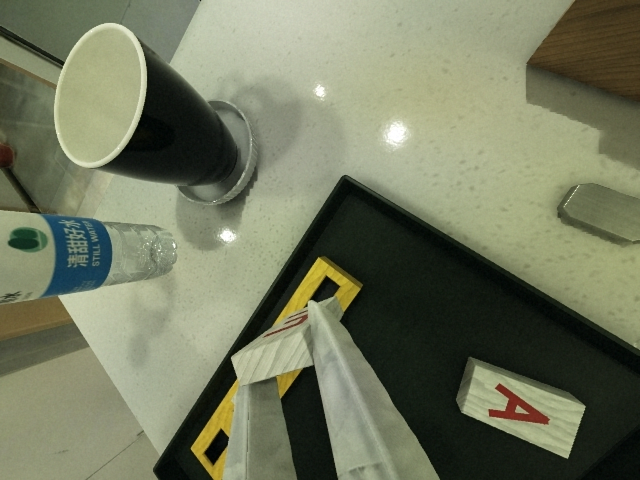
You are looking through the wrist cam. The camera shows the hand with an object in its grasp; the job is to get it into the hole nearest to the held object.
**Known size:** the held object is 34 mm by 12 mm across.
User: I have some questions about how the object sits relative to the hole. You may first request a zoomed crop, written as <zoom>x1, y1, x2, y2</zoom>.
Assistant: <zoom>240, 230, 400, 390</zoom>
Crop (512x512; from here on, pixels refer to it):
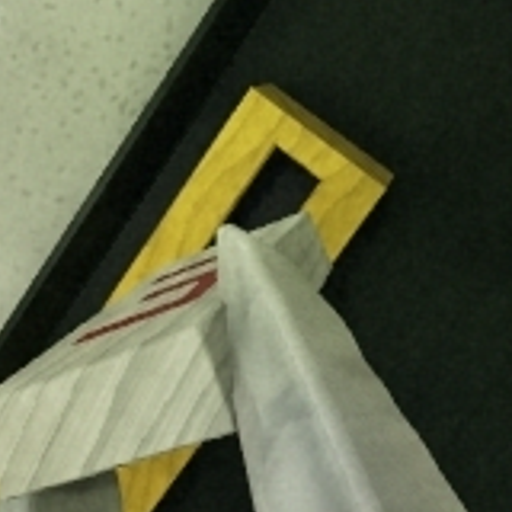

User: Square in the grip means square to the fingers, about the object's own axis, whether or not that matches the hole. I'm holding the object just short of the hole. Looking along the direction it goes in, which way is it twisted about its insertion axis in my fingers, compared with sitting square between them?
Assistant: Clockwise

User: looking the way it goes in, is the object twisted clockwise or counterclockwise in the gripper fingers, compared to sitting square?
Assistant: clockwise

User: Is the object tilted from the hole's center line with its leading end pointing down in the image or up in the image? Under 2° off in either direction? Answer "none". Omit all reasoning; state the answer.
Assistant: none

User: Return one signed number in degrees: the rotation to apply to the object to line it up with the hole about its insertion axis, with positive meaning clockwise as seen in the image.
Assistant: -31

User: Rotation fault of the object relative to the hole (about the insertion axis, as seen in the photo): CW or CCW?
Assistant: CW
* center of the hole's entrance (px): (257, 221)
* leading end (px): (244, 267)
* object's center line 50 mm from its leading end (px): (118, 394)
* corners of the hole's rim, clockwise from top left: (274, 144), (322, 180), (239, 297), (195, 259)
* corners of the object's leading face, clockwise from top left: (161, 266), (309, 208), (335, 268), (183, 323)
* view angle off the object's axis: 26°
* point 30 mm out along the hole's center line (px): (212, 258)
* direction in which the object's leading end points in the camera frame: [0.30, 0.02, 0.95]
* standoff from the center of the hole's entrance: 31.0 mm
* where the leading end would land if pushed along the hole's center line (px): (285, 226)
